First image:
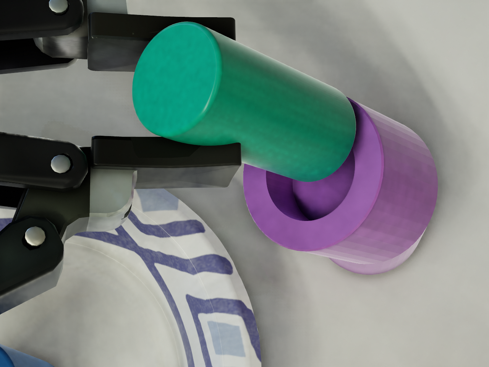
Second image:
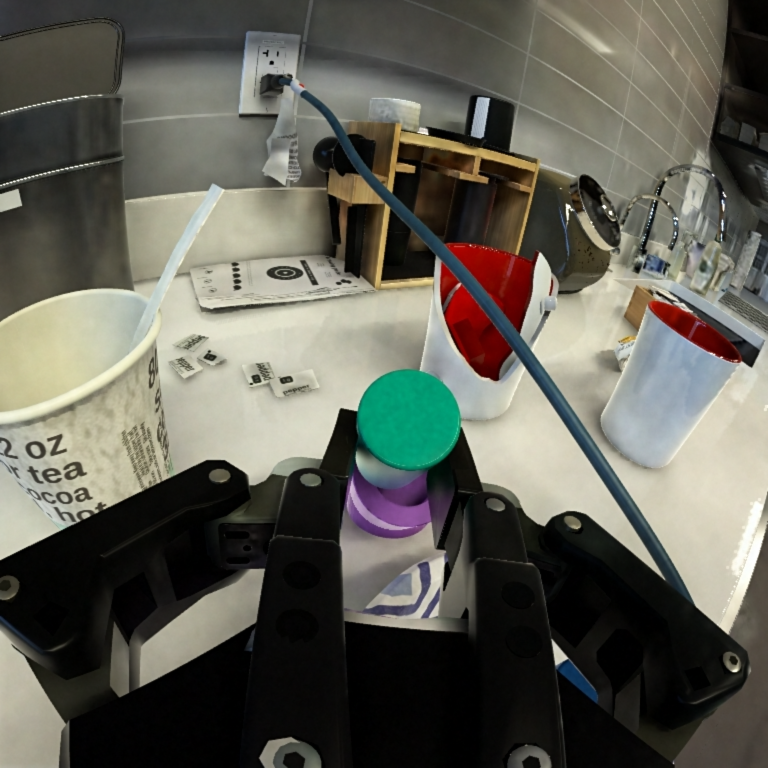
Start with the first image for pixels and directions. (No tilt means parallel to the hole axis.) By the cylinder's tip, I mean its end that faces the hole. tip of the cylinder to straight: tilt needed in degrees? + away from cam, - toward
+4°

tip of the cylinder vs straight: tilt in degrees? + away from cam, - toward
-4°

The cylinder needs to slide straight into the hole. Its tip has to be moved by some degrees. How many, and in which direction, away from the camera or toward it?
4 degrees, away from the camera.

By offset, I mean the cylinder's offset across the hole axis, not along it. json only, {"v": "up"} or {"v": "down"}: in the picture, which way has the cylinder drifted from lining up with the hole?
{"v": "up"}

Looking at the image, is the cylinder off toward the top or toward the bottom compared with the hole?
It's off toward the top of the image.
